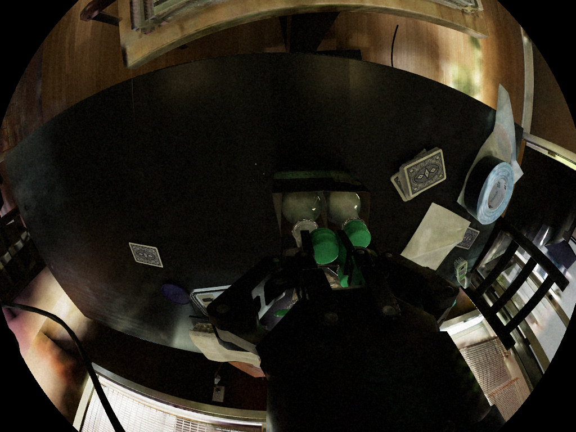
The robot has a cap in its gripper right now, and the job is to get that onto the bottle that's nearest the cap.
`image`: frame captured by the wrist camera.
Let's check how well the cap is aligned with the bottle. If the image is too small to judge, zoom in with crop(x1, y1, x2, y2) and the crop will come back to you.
crop(280, 190, 380, 290)
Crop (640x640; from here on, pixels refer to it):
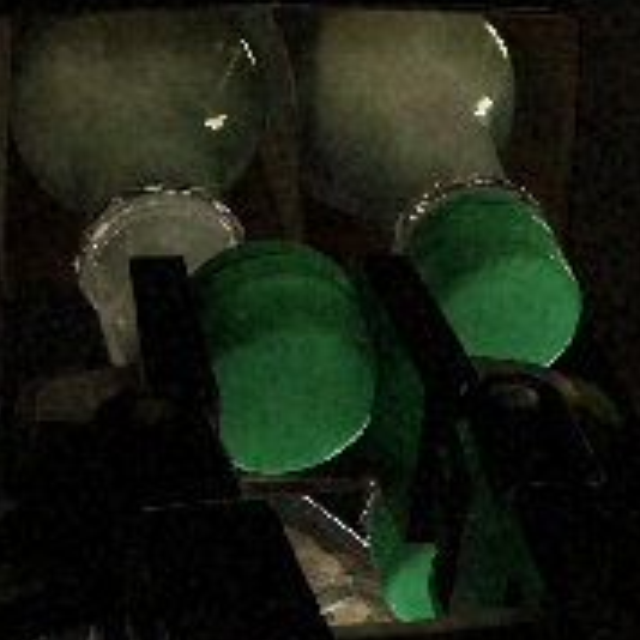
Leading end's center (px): (262, 316)
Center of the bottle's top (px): (172, 327)
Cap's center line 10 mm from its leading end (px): (273, 362)
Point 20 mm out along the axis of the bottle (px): (185, 418)
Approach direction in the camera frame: [-0.01, -0.50, 0.86]
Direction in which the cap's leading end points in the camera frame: [-0.02, -0.50, 0.87]
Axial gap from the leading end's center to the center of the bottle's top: 10 mm
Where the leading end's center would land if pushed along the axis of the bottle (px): (251, 273)

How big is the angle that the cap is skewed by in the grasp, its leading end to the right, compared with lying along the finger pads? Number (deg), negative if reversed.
0

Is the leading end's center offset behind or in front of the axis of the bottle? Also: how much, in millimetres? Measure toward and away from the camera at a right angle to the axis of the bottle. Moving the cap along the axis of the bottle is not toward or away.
7 mm in front

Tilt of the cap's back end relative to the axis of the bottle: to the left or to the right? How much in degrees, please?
0°
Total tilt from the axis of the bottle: 0°
